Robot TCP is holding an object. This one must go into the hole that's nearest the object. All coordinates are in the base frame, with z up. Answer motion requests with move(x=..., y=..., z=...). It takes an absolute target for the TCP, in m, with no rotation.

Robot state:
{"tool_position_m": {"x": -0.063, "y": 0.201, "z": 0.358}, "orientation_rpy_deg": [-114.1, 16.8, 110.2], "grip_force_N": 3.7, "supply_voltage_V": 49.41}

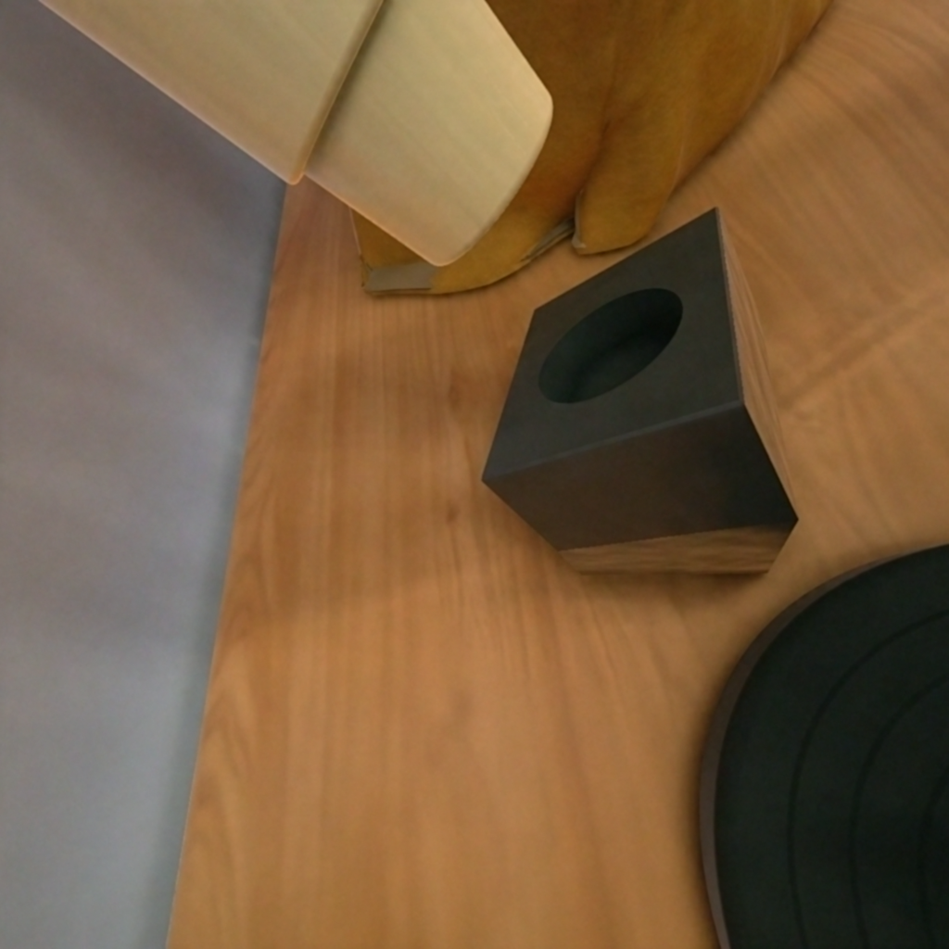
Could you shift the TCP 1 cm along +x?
move(x=-0.053, y=0.201, z=0.358)
